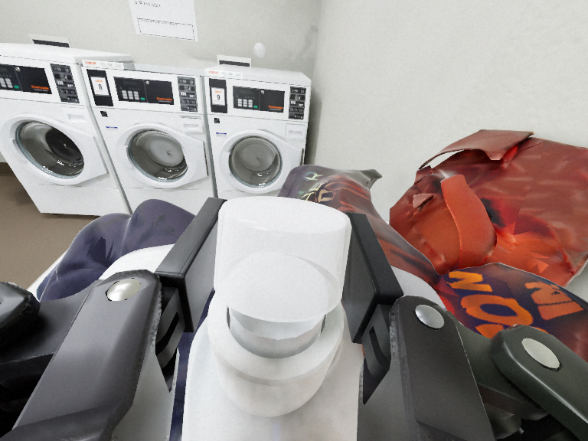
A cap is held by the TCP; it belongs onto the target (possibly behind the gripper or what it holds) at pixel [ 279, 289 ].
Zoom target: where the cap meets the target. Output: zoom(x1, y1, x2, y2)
zoom(120, 141, 420, 441)
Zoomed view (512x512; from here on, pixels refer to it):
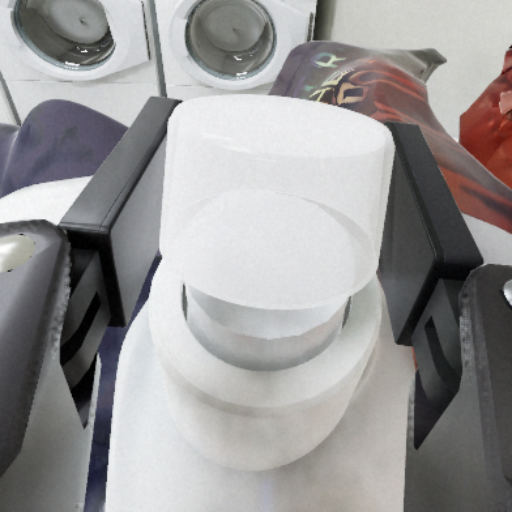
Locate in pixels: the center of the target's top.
(271, 253)
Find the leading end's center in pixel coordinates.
(272, 234)
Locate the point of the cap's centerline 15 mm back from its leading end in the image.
(279, 169)
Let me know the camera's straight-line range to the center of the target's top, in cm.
9.7 cm
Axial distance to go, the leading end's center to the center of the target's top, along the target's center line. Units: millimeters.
10.4 mm
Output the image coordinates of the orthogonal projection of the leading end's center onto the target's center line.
(273, 223)
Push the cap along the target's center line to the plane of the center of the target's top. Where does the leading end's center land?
(269, 264)
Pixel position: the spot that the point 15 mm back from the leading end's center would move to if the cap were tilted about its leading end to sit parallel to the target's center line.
(276, 184)
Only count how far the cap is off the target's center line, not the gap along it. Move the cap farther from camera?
Yes
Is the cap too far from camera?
No
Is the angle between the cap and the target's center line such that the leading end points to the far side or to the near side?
Near side
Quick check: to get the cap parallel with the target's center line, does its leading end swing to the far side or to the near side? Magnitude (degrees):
Far side, 21 degrees
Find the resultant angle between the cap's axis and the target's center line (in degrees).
21 degrees
